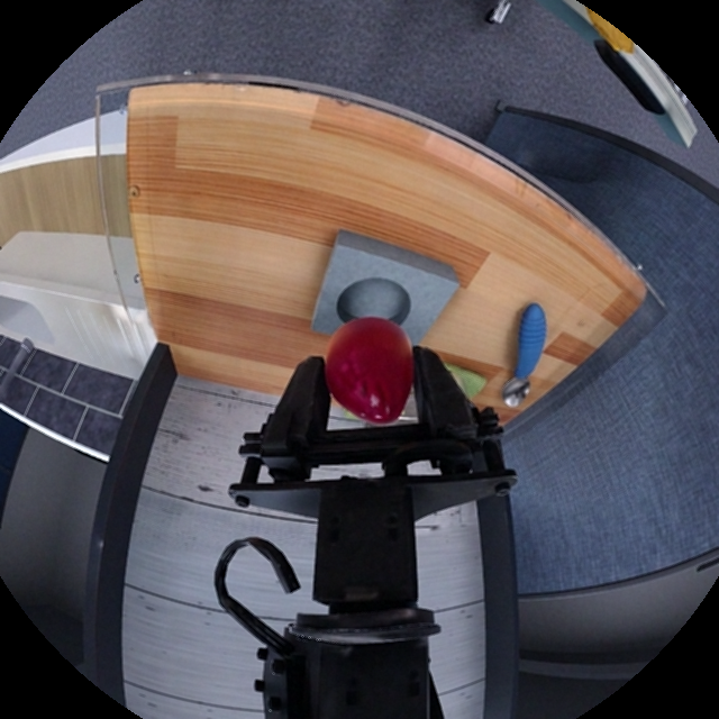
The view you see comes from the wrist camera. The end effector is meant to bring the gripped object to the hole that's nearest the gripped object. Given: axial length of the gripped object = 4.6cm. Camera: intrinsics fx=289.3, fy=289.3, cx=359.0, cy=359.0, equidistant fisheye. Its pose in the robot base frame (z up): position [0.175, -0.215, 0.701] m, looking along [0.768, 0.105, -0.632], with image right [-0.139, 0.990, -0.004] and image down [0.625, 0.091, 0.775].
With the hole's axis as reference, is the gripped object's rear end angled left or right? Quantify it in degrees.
left, 0.4 degrees
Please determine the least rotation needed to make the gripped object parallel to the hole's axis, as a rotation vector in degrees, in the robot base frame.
[-4, 16, 0]
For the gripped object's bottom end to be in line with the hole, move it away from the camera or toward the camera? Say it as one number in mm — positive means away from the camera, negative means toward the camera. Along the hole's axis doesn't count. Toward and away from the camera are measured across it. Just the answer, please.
-0.5
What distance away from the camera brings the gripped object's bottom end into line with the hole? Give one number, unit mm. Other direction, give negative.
-0.5
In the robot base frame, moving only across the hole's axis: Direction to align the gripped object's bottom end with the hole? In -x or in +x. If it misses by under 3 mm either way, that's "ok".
ok
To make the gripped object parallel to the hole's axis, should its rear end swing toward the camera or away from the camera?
away
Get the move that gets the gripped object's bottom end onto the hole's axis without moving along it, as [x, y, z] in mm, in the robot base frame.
[-1.1, 3.1, 0.0]
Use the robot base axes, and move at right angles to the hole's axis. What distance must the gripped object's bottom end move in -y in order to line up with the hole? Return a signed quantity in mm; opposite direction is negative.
-3.1
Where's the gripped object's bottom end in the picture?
(369, 353)
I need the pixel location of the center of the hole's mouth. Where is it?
(373, 308)
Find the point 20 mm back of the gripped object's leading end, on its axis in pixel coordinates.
(369, 378)
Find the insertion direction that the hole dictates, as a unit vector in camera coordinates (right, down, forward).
[0.00, -0.77, 0.63]
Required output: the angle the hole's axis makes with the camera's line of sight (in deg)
40.7 degrees
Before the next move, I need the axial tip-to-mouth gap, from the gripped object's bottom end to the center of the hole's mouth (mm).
34.2 mm
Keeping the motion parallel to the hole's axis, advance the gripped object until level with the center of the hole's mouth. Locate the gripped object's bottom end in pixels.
(368, 308)
